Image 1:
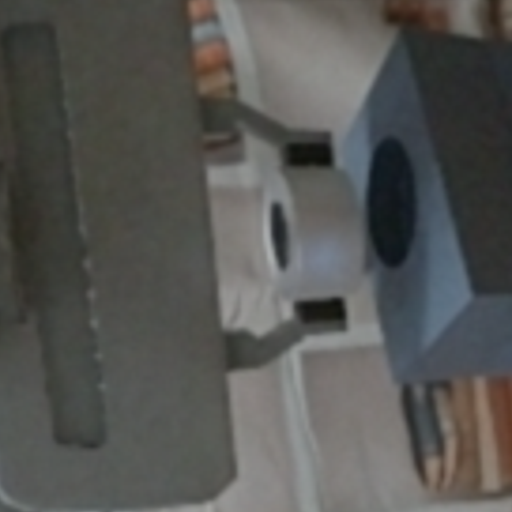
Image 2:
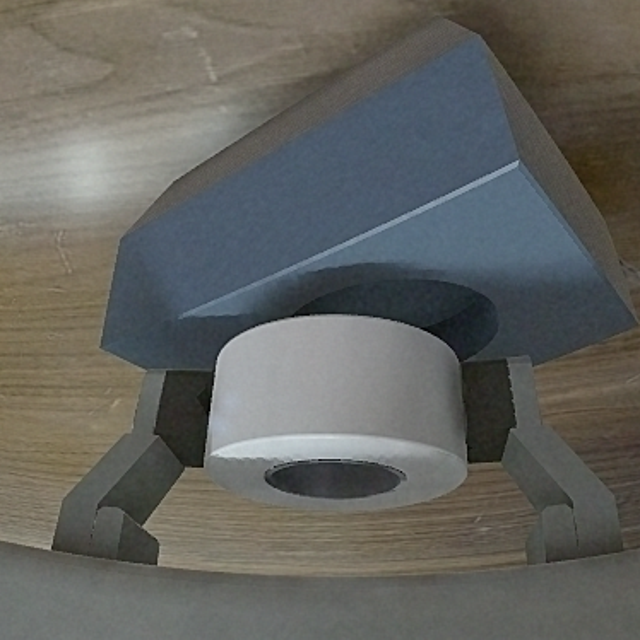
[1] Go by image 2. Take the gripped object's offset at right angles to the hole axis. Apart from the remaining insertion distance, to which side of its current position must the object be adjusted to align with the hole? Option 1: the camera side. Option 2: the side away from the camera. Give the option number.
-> 2

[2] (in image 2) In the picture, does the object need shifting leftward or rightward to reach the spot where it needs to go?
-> It needs shifting rightward.

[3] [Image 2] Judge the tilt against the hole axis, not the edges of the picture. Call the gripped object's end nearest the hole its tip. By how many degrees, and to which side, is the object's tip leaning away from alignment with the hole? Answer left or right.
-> 3 degrees, right

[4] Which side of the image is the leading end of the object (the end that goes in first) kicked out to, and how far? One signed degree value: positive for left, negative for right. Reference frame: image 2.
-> -3°

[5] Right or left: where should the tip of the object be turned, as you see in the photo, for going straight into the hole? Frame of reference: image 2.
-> left

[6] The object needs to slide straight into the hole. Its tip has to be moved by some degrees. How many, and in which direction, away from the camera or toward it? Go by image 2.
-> 2 degrees, toward the camera.

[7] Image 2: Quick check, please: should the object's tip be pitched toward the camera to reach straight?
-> Yes
